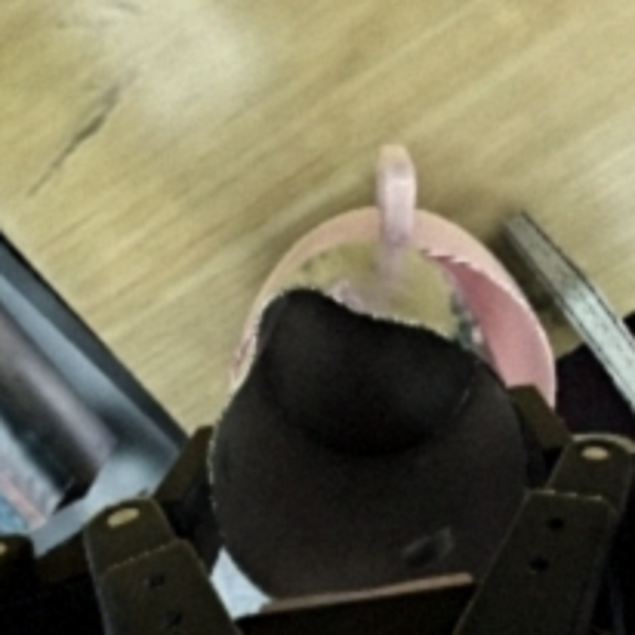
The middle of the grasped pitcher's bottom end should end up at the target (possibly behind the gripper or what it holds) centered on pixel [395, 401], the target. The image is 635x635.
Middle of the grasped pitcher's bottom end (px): [370, 349]
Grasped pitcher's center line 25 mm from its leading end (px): [370, 375]
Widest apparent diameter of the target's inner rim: 318 px
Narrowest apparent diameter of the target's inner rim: 275 px
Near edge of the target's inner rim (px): [384, 252]
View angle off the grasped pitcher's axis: 18°
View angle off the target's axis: 34°
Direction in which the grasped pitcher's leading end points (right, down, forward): [-0.07, -0.07, 0.99]
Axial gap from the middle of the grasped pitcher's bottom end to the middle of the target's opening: 14.8 mm
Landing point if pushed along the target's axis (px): [369, 329]
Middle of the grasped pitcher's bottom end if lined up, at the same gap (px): [398, 425]
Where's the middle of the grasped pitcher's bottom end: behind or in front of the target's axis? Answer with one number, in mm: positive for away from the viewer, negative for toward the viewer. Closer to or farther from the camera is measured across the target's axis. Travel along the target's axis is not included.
-31.5
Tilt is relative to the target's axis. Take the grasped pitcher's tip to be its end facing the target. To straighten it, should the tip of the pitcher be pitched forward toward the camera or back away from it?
The tip should be pitched forward toward the camera.
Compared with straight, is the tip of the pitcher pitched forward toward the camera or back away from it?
The tip is pitched back away from the camera.
